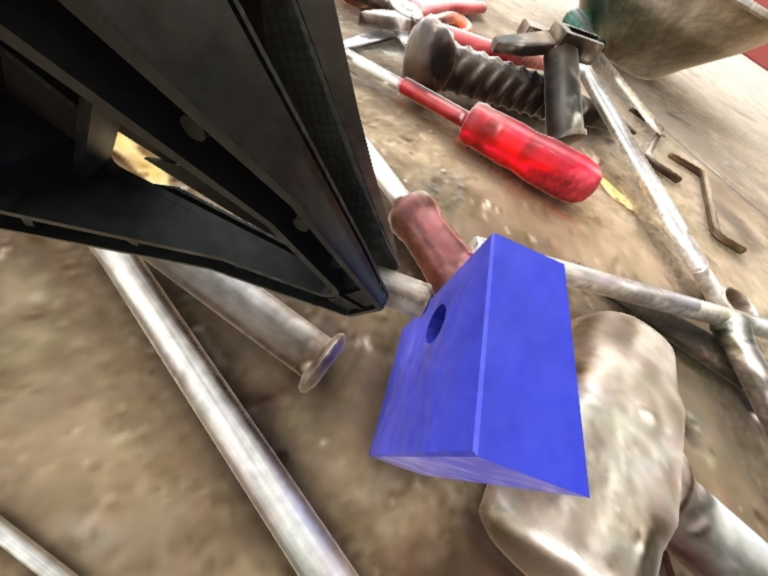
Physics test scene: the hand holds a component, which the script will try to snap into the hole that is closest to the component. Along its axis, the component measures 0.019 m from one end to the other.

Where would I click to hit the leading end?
[426, 302]
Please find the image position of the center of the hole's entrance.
[435, 323]
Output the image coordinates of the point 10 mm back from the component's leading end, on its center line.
[391, 289]
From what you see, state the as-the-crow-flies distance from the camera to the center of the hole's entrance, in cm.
8.1 cm
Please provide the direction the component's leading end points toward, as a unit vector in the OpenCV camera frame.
[0.94, 0.34, 0.05]
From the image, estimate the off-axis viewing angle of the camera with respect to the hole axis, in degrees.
72
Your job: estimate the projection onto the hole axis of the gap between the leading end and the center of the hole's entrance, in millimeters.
5
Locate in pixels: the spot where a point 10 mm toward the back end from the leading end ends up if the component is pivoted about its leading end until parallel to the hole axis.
[391, 288]
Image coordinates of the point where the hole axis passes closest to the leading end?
[418, 316]
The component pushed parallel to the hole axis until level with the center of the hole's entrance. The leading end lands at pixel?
[443, 309]
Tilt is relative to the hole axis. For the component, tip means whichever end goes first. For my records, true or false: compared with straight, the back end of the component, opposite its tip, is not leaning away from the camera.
False
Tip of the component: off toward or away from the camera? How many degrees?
Toward, 3°
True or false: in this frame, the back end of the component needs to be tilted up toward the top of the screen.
True
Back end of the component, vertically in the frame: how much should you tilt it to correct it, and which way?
2°, up
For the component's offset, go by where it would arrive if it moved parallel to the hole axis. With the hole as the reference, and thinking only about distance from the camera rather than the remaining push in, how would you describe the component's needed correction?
Further from the camera
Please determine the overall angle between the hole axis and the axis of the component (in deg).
3
